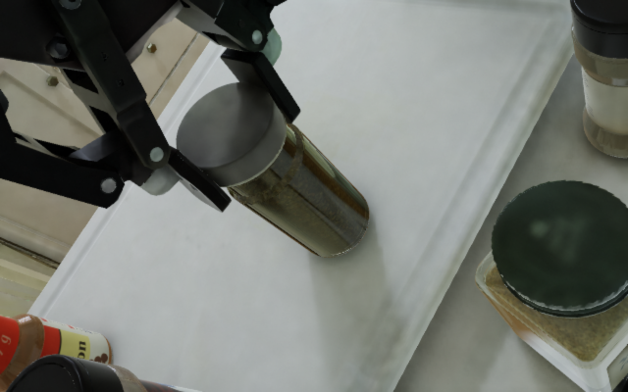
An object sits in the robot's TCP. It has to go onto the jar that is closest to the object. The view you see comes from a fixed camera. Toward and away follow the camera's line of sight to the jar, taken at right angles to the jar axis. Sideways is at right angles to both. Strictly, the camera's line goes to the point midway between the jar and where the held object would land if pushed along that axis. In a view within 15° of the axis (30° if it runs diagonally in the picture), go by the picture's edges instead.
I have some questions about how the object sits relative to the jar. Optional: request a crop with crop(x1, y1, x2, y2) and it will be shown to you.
crop(170, 90, 340, 260)
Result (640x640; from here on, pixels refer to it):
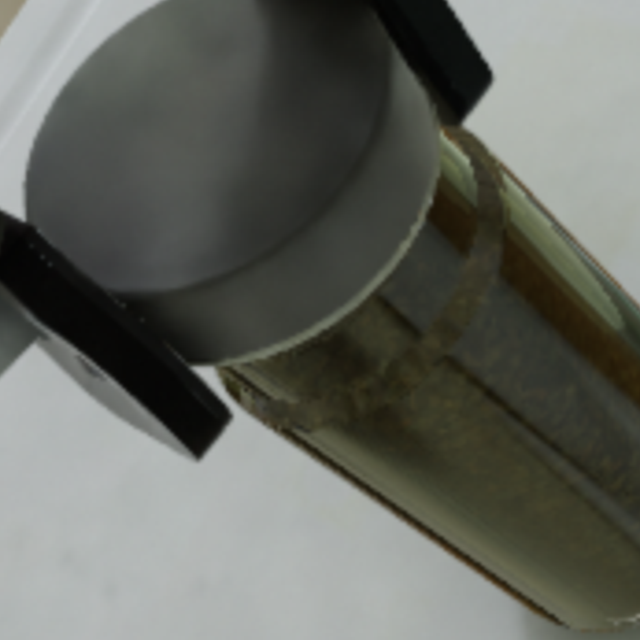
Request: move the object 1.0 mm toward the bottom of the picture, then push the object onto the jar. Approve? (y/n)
No. That move goes the wrong way. Swing the object's rear end 8 deg toward the bottom of the picture and 5 deg away from the viewer, pivoting on its leading end. Move the object 1.0 mm toward the top of the picture. Then push it straight on.
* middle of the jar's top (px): [290, 214]
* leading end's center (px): [257, 197]
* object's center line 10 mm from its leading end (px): [216, 144]
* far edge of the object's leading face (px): [158, 109]
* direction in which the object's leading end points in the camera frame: [0.33, 0.49, 0.81]
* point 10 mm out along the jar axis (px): [238, 169]
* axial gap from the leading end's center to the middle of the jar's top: 5.6 mm
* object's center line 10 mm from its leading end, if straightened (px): [202, 150]
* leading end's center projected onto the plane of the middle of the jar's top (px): [287, 222]
